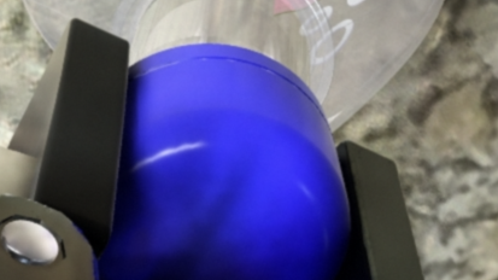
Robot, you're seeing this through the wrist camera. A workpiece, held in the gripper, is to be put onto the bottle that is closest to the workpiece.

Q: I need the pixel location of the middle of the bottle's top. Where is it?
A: [209, 128]
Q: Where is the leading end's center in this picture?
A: [206, 160]
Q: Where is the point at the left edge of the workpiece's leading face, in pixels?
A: [77, 146]
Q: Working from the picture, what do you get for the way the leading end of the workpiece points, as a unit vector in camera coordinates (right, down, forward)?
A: [-0.08, -0.48, 0.87]
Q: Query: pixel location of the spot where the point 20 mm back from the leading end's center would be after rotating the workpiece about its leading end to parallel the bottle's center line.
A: [190, 256]
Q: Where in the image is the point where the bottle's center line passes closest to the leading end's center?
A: [205, 157]
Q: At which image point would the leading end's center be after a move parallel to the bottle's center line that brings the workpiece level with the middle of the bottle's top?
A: [210, 131]
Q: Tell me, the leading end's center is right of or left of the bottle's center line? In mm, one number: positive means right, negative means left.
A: 0
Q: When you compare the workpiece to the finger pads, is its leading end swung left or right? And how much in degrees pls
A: 0 degrees
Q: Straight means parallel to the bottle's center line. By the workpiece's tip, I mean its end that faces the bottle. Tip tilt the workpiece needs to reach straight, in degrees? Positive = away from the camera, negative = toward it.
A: -2°
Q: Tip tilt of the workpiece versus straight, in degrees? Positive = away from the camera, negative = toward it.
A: +2°
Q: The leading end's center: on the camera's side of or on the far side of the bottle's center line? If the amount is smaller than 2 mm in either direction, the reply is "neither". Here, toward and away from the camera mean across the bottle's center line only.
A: neither
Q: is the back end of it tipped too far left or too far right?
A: right
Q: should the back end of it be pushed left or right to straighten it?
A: left
